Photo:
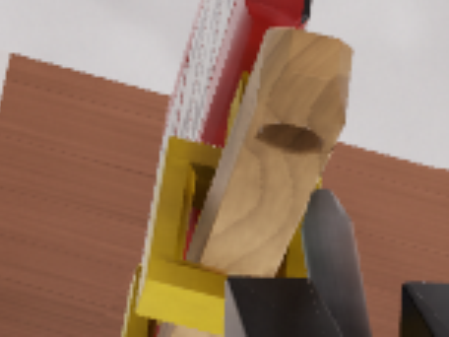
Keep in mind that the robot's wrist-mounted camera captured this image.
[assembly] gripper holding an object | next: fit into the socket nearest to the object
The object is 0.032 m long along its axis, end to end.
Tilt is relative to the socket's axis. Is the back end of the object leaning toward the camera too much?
Yes
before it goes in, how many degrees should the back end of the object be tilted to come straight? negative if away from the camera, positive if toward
-6.9°
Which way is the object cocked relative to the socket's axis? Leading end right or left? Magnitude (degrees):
13.6° left
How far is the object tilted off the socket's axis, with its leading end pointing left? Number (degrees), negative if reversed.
13.6
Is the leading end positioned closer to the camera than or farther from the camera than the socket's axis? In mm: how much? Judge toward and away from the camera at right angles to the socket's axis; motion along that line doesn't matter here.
4.3 mm farther
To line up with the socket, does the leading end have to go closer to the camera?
yes
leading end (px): (320, 191)
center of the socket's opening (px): (290, 138)
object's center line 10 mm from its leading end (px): (335, 281)
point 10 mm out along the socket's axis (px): (279, 229)
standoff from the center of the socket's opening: 3.3 mm
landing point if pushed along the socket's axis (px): (324, 162)
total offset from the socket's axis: 5.6 mm
